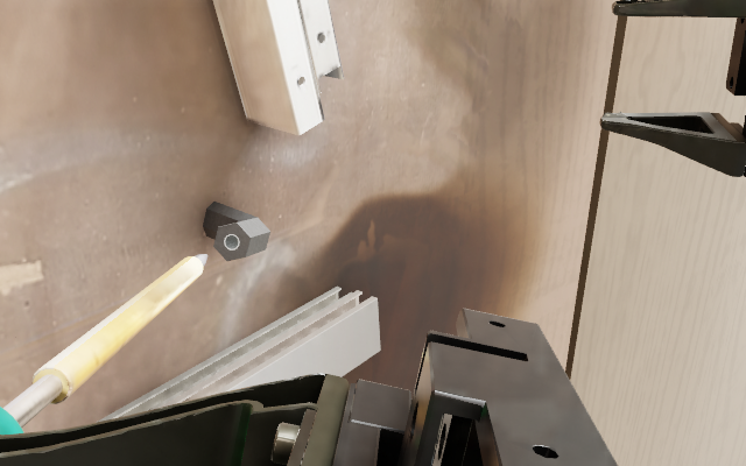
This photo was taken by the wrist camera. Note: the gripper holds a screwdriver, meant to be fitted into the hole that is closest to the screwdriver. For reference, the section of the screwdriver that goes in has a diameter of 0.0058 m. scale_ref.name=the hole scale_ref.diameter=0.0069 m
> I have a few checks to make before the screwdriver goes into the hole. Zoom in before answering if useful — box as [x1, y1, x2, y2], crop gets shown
[150, 190, 270, 310]
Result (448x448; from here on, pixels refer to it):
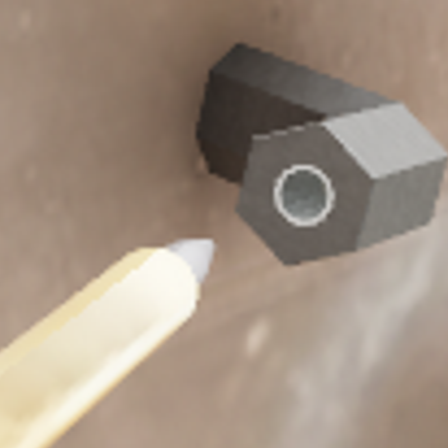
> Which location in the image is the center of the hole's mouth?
(303, 195)
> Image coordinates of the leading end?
(206, 247)
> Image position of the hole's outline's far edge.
(280, 202)
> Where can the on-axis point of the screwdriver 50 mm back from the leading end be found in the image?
(98, 337)
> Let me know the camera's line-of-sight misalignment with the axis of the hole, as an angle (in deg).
22.1°
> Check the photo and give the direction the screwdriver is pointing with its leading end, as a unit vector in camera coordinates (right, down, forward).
[0.01, -0.16, 0.99]
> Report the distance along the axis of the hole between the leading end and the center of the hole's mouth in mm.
37 mm
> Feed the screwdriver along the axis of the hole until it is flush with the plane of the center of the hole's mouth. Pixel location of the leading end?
(318, 210)
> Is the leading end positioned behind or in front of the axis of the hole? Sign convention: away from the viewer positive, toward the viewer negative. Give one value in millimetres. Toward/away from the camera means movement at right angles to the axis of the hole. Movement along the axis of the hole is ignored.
-1
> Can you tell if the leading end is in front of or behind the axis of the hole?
In front
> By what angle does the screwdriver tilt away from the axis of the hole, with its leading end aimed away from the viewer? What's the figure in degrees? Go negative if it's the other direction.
9.0
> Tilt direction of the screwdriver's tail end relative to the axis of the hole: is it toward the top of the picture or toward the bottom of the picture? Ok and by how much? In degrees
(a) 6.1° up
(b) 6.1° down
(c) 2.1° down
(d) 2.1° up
b
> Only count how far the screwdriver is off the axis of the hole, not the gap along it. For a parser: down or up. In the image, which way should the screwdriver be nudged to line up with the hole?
up
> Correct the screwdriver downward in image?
No
